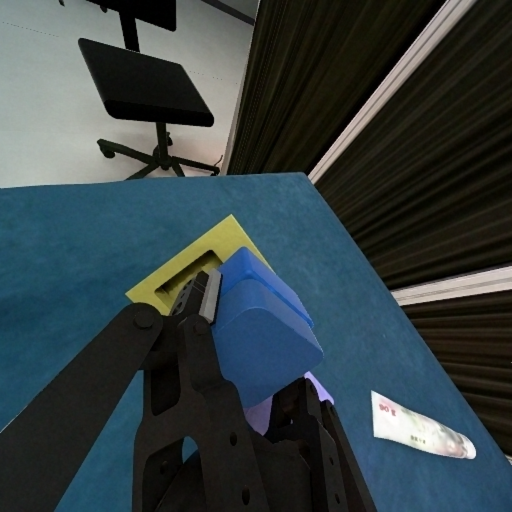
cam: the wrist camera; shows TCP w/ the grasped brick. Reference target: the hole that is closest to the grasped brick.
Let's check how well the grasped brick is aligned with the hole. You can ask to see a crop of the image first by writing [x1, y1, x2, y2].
[70, 150, 350, 430]
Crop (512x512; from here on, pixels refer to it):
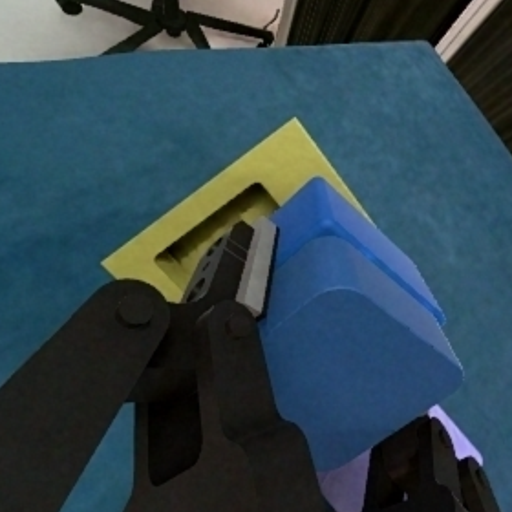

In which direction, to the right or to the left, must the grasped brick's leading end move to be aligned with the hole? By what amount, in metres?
Left, 0.0304 m

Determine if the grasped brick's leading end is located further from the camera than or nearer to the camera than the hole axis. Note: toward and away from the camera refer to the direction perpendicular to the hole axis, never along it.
Nearer

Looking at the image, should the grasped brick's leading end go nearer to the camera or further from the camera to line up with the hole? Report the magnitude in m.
Further, 0.0184 m

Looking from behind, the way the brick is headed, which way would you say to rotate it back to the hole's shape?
Clockwise.

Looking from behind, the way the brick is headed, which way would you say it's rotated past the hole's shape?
Counterclockwise.

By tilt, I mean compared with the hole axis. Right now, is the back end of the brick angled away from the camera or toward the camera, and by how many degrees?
Away from the camera, 13.6 degrees

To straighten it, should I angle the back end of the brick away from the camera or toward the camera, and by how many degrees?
Toward the camera, 13.6 degrees

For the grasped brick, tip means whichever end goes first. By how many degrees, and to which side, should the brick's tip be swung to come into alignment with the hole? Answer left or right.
7.1 degrees, right

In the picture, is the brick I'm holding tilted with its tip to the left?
Yes
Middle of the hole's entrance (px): [248, 269]
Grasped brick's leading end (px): [315, 271]
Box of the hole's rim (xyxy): [150, 179, 338, 350]
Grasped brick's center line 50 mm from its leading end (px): [331, 389]
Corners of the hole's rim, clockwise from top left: [150, 259], [258, 179], [338, 278], [238, 350]
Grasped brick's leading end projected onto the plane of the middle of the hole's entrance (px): [314, 247]
